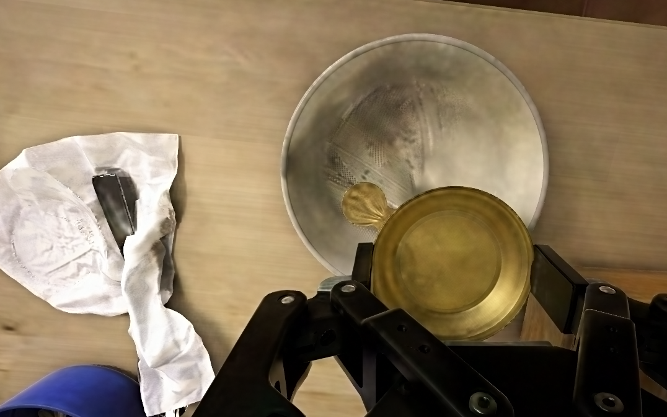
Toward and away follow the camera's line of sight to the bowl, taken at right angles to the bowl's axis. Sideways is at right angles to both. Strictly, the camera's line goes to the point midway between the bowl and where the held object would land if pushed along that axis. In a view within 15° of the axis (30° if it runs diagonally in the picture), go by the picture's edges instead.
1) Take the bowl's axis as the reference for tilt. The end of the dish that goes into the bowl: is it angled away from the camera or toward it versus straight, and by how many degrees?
Away from the camera, 6°
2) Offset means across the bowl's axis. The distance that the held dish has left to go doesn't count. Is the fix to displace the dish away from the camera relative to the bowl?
No
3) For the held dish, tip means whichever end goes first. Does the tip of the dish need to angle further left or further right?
Further right
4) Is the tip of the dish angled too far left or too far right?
Too far left
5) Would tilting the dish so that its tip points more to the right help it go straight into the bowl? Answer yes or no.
yes
